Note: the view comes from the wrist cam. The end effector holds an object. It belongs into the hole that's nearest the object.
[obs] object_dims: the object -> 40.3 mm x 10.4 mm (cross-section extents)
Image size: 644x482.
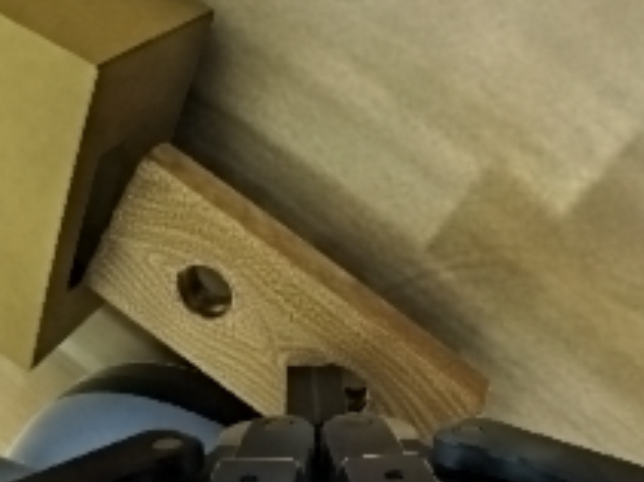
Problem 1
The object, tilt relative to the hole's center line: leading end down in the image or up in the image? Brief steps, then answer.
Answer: Leading end at (119, 212)
50 mm back along its center line: (298, 343)
If it were straight, that would be at (306, 330)
The difference has a component of 15.3 px down in the image
At about 4.55 px/mm, that's 15.3 / 4.55 = 3.4 mm
Its tail end leans asin(3.4 / 50) = 4° that way, so its leading end points up in the image
So: Up
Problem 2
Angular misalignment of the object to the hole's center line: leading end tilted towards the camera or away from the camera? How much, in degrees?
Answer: Towards, 7°
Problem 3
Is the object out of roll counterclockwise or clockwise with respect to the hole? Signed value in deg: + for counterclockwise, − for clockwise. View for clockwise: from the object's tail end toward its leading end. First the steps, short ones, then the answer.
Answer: Across its leading end, its midline runs from (90, 271) to (153, 146)
Matched to the hole, that would run from (92, 268) to (150, 148)
So it's rolled about 3° clockwise
So: -3
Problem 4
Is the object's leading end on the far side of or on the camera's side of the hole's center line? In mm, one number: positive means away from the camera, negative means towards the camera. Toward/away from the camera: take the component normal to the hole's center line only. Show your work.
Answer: Leading end at (119, 212), hole at (95, 219)
Gap along the axis ≈ 2.8 mm
Pushed straight in, it lands at (109, 206)
Its miss has a component of 5.0 px away from the camera
Scale that way ≈ 1.51 px/mm
Offset = 5.0 / 1.51 = 3.3 mm
So: 3.3
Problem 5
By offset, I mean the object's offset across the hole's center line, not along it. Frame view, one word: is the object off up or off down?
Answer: up
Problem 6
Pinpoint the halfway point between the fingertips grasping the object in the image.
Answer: (314, 409)
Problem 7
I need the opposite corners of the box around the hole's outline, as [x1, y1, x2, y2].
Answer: [65, 135, 130, 295]
